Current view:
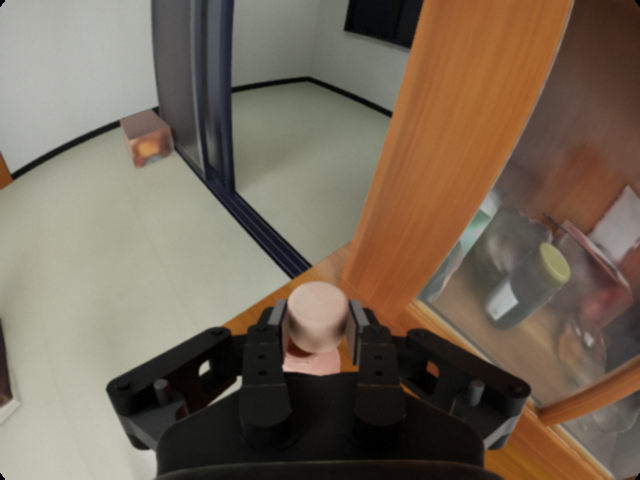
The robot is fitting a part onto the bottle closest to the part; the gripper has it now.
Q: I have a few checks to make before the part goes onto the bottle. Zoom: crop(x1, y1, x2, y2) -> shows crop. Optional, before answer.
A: crop(240, 240, 380, 380)
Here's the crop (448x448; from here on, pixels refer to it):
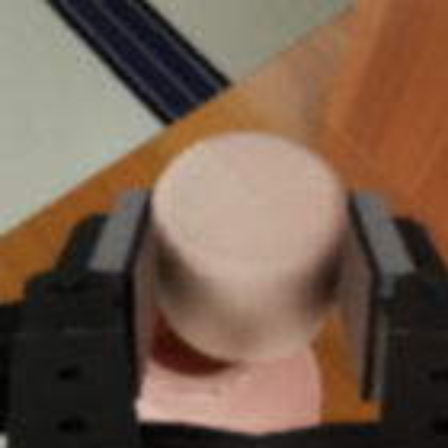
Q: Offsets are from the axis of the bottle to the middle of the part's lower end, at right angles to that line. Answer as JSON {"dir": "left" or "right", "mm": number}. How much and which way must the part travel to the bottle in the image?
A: {"dir": "left", "mm": 8.2}
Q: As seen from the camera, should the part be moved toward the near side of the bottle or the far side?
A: near
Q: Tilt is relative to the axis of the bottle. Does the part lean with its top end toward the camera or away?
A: away
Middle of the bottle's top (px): (196, 314)
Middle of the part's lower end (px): (247, 286)
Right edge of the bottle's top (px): (269, 334)
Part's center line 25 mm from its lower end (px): (250, 205)
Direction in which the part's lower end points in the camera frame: [-0.03, 0.79, 0.61]
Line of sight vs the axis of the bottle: 22 degrees
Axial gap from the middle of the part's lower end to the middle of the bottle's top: 10.5 mm
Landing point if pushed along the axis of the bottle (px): (240, 306)
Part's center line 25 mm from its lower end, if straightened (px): (267, 227)
